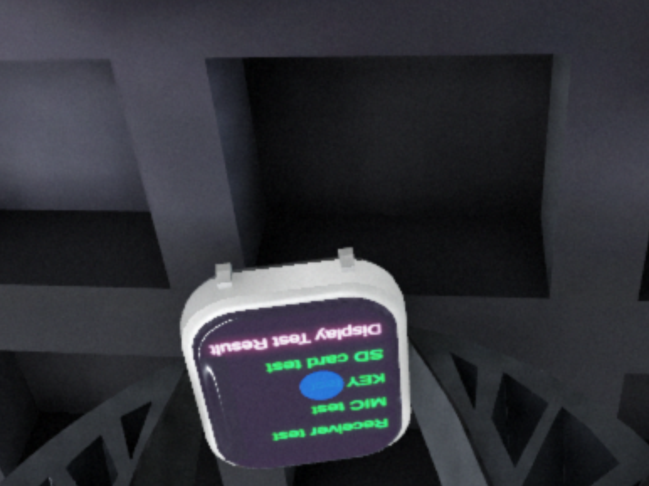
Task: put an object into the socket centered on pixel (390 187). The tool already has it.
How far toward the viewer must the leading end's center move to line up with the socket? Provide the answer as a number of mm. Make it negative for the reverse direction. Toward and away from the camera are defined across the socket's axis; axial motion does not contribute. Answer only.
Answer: 27.9

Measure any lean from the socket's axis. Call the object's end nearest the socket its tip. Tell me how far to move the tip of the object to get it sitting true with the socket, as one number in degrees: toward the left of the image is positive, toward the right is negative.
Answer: -12°

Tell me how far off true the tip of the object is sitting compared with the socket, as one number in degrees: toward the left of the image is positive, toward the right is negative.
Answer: 12°

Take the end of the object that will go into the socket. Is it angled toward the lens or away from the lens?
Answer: Away from the lens

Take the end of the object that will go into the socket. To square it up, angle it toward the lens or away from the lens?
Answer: Toward the lens

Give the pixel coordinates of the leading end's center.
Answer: (298, 339)

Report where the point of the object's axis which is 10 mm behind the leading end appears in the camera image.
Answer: (302, 384)

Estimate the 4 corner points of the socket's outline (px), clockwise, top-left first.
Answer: (202, 56), (573, 52), (550, 299), (248, 291)

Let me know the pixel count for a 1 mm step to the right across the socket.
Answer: 5.9

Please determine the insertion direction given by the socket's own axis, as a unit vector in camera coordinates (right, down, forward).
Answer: [0.11, -0.61, 0.78]

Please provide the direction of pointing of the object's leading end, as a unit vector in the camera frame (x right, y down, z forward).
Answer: [-0.09, -0.59, 0.80]

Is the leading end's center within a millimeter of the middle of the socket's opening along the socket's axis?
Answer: no

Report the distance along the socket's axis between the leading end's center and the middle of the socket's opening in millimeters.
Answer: 12.3 mm

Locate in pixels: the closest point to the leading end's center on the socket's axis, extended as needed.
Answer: (385, 237)

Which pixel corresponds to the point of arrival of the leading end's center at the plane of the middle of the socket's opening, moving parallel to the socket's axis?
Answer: (306, 288)

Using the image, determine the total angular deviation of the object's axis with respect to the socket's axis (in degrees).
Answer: 12
